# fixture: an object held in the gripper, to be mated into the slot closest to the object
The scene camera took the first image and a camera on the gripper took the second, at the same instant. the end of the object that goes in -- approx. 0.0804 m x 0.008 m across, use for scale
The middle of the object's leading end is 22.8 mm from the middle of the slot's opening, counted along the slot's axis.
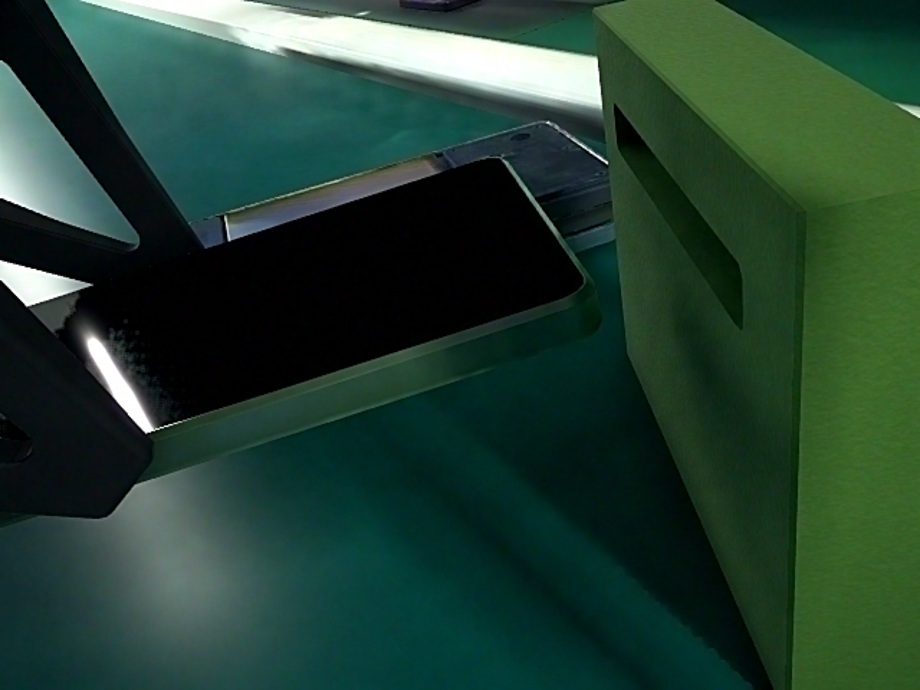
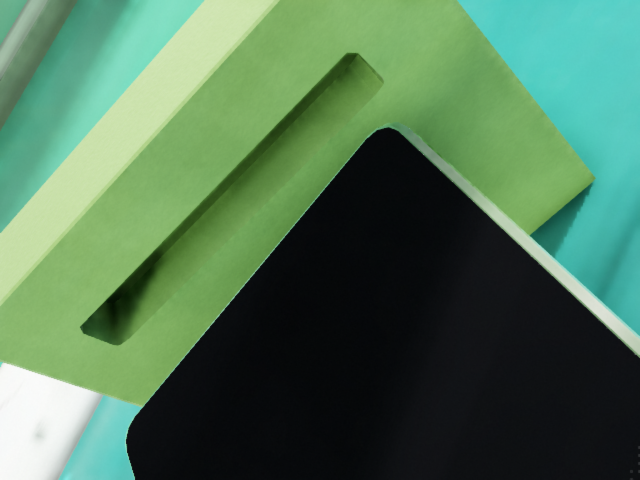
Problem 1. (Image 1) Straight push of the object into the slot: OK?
No. Swing the object's back end 7° toward the top of the picture and 3° to the far side, pivoting on its leading end. Twist it 4° clockwise, as seen from its back end. Then slide it straight in.
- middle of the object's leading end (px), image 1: [546, 222]
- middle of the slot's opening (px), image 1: [664, 194]
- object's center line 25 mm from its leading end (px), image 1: [421, 263]
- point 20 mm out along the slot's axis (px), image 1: [560, 215]
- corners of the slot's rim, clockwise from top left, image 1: [613, 100], [742, 268], [743, 335], [617, 149]
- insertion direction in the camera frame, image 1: [0.98, -0.20, -0.04]
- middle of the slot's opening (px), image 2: [224, 213]
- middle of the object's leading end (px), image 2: [254, 288]
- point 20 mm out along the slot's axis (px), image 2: [247, 276]
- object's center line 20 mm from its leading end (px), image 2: [299, 366]
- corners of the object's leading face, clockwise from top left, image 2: [376, 116], [402, 136], [152, 431], [120, 426]
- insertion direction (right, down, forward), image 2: [-0.32, -0.62, 0.71]
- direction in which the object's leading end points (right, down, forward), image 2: [-0.44, -0.59, 0.68]
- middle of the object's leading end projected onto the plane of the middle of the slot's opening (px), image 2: [226, 214]
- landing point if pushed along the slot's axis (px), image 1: [665, 198]
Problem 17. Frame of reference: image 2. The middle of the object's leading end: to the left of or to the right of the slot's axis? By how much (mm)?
0.4 mm right
